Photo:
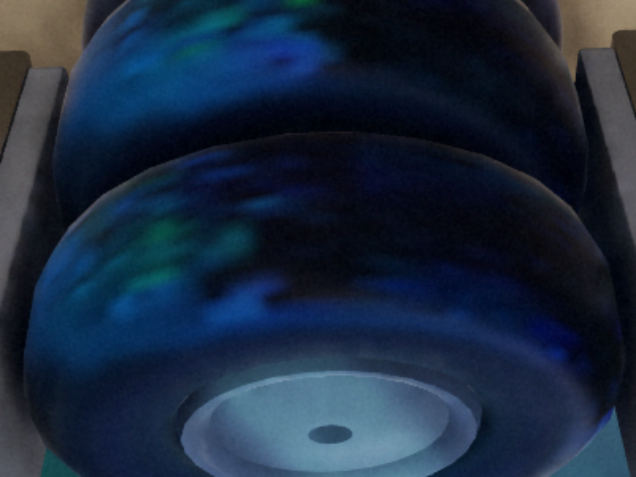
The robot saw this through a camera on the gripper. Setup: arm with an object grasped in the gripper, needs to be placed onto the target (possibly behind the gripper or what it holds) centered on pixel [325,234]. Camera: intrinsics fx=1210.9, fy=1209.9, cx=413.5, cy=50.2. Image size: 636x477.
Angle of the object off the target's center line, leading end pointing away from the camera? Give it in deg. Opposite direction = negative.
-4
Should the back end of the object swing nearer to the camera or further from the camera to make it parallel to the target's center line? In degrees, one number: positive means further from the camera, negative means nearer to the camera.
-4
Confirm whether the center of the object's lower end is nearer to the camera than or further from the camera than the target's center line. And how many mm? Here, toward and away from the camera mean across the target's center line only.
1.5 mm further
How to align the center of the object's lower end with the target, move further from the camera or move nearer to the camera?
Nearer
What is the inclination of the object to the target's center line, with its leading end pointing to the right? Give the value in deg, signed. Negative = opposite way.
0
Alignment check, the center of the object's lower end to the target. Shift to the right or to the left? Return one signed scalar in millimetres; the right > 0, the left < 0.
-0.2
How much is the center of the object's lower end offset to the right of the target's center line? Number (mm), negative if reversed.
0.2
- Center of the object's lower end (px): (329, 272)
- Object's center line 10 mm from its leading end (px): (330, 390)
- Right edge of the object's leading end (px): (582, 266)
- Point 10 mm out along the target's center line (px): (327, 343)
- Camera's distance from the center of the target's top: 9.9 cm
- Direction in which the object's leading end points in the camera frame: [-0.06, -0.75, 0.66]
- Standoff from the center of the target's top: 2.6 mm
